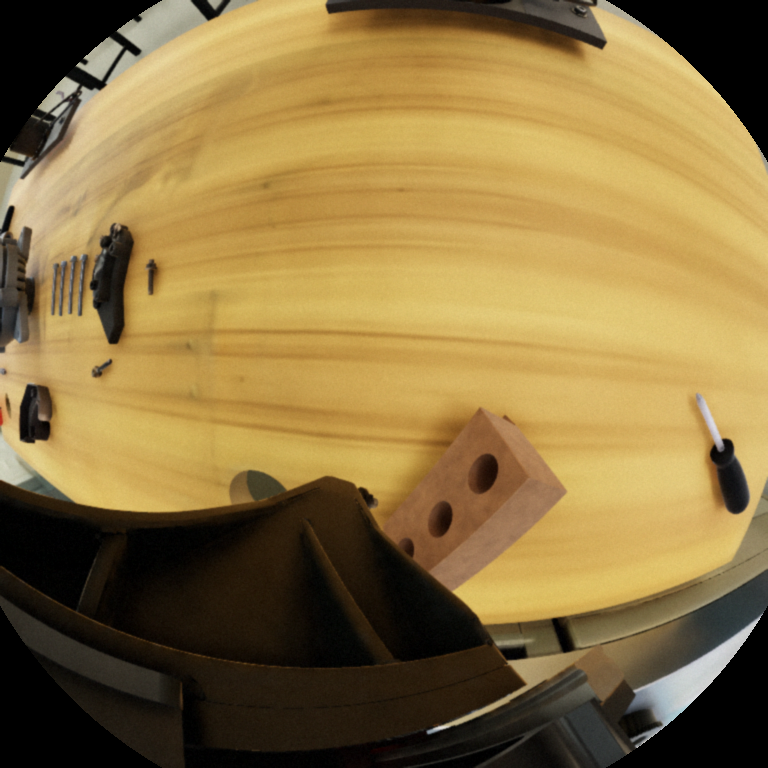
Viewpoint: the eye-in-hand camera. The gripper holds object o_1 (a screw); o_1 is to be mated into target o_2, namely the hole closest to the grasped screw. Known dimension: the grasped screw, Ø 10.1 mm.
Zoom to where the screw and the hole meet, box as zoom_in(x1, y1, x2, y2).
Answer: zoom_in(330, 430, 490, 590)
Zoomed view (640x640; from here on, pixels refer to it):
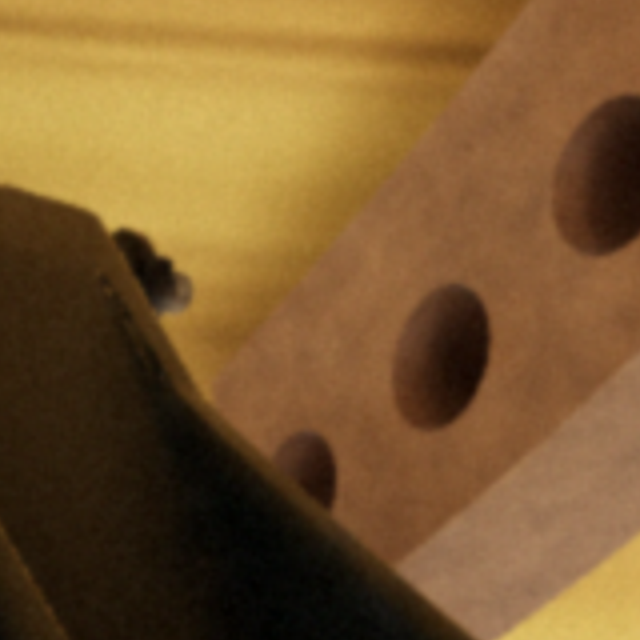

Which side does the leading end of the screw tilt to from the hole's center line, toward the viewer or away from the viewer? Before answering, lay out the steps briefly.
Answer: If it were straight, the screw would be seen about 65° from end-on
It's seen about 57° from end-on
Its rear end leans 65 - 57 = 8° toward the viewer, so its leading end points away from the viewer
Answer: away

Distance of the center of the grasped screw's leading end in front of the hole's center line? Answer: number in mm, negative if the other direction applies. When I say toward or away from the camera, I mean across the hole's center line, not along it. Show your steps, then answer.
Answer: Leading end at [183, 294], hole at [439, 357]
Gap along the axis ≈ 27.3 mm
Pushed straight in, it lands at [408, 353]
Its miss has a component of 30.6 px away from the viewer
Scale that way ≈ 5.63 px/mm
Offset = 30.6 / 5.63 = 5.4 mm
Answer: -5.4

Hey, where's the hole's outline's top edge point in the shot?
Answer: [458, 283]

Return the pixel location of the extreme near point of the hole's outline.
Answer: [486, 367]

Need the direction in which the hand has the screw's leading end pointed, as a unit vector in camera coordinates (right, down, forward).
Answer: [0.81, 0.36, 0.46]

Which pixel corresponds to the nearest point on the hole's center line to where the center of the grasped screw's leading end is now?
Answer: [208, 297]
